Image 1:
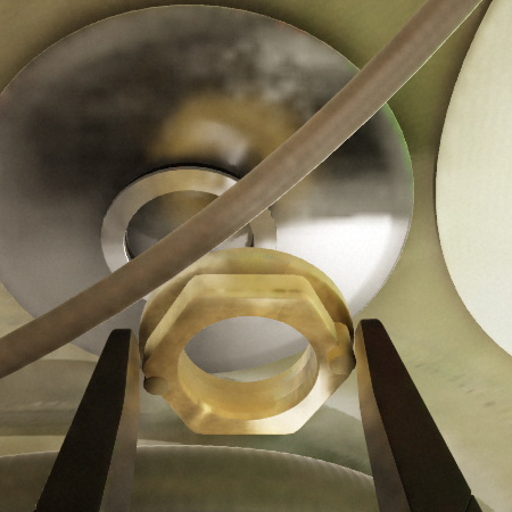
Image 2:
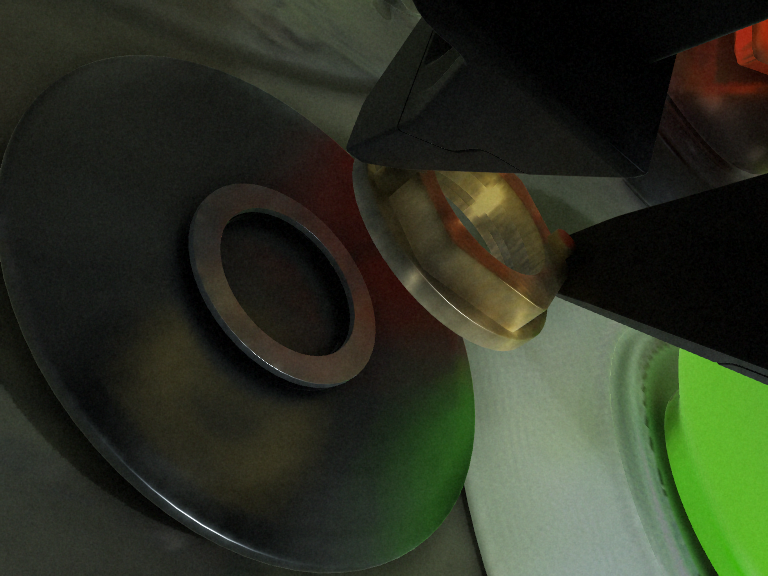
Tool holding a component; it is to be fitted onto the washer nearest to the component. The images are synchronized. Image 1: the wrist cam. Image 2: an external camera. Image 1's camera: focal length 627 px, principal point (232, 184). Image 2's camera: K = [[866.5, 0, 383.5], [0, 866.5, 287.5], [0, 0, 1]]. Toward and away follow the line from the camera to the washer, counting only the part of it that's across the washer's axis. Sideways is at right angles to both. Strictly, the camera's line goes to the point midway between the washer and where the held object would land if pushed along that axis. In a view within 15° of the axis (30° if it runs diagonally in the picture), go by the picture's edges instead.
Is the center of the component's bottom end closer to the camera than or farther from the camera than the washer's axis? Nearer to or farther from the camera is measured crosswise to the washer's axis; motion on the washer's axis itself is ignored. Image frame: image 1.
Farther
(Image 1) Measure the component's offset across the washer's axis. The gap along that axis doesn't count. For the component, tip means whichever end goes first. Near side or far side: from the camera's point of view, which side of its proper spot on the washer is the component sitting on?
Far side
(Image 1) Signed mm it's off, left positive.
-13 mm
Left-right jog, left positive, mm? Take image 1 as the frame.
13 mm
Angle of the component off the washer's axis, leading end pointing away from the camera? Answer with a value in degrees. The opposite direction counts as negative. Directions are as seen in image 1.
3
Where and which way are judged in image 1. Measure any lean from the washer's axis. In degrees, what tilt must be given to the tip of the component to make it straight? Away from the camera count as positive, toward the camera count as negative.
-3°
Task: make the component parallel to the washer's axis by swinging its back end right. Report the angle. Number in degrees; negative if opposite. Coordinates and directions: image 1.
1
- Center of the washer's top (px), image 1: (189, 245)
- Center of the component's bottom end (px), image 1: (245, 333)
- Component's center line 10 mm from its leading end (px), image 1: (247, 367)
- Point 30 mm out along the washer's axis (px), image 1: (186, 330)
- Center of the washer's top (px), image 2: (291, 279)
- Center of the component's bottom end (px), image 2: (446, 242)
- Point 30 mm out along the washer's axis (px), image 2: (398, 195)
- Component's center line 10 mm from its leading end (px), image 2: (487, 210)
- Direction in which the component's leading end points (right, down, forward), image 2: [-0.67, 0.54, 0.51]
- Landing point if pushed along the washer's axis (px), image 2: (340, 318)
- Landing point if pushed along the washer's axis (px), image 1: (239, 250)
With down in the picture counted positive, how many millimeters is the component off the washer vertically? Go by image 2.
12 mm
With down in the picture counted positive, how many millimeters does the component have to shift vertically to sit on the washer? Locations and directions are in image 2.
-12 mm
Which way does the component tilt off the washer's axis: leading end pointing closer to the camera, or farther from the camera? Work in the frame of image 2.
Closer
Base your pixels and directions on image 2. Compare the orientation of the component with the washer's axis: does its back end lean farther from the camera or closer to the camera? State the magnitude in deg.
Farther, 2 deg
